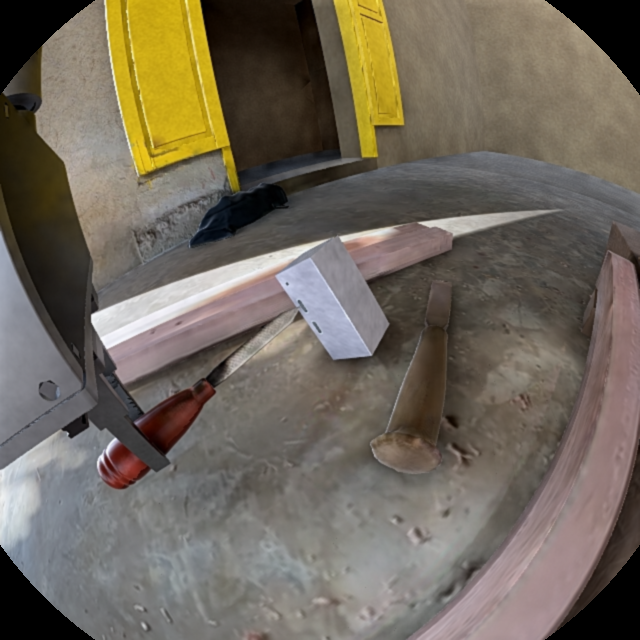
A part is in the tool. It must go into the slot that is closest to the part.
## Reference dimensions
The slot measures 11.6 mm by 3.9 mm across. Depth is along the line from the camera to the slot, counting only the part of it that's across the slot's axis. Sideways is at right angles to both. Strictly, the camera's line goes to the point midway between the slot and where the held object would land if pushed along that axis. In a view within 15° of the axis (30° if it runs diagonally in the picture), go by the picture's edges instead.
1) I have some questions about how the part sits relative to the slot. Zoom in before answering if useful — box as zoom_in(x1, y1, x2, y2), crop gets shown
zoom_in(240, 260, 340, 360)
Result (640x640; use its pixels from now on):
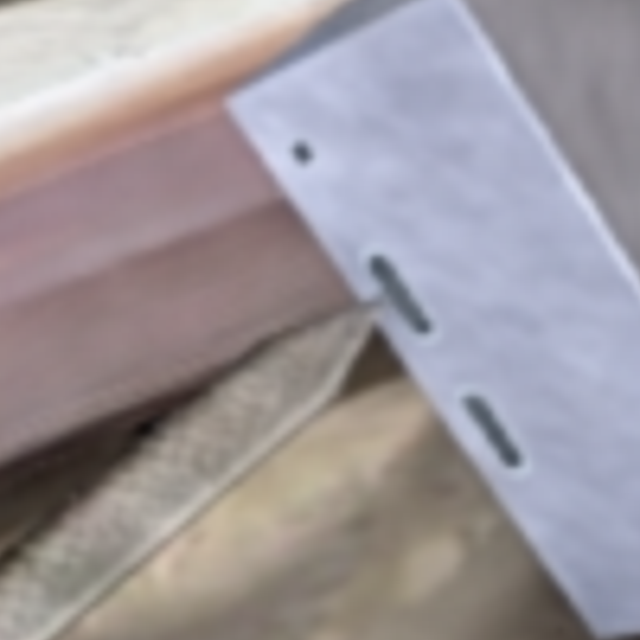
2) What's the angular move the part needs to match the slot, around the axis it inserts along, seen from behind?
12 degrees clockwise
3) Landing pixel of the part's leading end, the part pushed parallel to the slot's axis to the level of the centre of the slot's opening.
x=389, y=293
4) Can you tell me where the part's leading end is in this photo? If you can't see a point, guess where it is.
x=382, y=301
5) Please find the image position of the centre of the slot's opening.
x=400, y=296
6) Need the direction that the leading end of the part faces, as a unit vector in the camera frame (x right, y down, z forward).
[0.68, -0.61, 0.42]
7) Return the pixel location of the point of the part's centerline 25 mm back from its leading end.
x=229, y=429
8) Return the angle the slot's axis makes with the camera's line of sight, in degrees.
52
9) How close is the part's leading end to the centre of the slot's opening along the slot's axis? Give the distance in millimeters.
1.7 mm
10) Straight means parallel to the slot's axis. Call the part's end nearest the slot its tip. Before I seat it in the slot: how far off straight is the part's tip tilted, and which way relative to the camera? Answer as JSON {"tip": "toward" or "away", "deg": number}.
{"tip": "toward", "deg": 14}
